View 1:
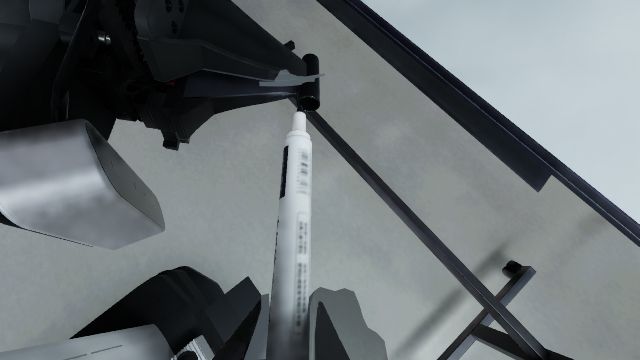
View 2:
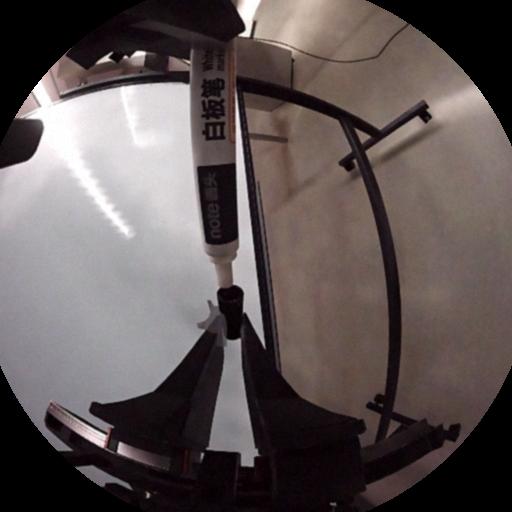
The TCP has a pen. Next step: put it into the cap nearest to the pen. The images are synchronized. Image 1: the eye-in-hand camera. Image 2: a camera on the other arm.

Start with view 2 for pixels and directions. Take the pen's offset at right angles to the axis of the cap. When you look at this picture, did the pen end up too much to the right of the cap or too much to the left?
left

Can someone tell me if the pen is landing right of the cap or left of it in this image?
It's landing left of it.

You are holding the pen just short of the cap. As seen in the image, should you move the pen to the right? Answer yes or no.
Yes

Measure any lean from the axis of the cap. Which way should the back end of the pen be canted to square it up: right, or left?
It should be canted right.

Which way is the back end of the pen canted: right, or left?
It's canted left.

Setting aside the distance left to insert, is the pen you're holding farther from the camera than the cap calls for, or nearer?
Nearer

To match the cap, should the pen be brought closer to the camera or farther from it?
Farther

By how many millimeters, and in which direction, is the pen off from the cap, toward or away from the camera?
5 mm toward the camera
